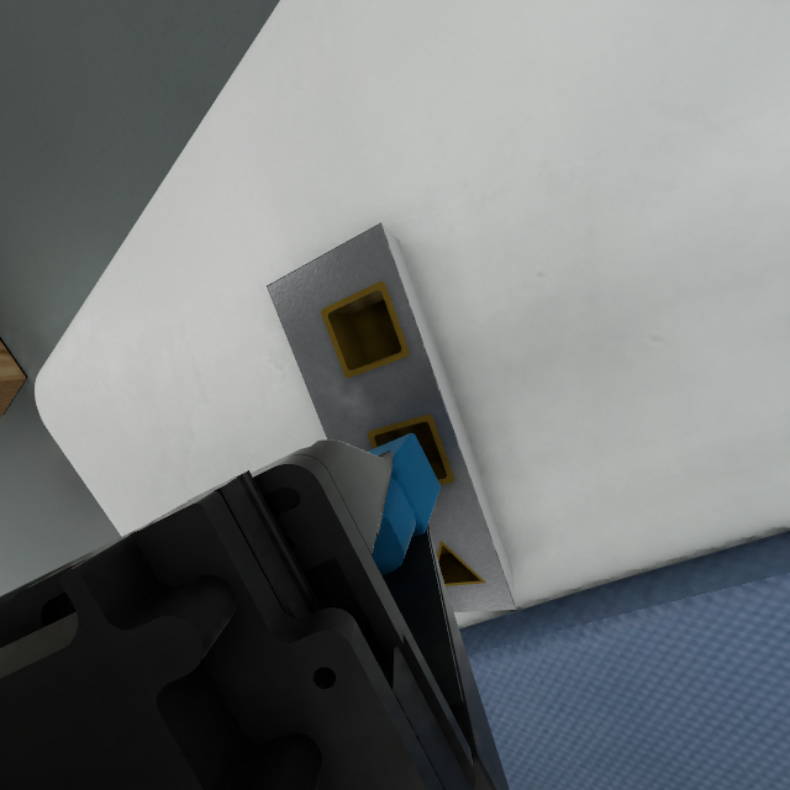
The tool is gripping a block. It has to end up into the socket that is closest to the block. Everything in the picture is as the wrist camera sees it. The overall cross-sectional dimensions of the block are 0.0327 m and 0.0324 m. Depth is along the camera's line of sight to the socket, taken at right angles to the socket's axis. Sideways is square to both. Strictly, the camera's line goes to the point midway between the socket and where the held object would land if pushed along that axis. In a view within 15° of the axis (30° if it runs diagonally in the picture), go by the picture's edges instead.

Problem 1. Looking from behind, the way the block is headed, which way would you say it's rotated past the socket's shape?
Counterclockwise.

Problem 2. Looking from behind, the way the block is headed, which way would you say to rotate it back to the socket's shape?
Clockwise.

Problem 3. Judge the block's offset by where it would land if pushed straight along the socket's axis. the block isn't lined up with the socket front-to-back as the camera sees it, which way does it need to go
forward, toward the camera
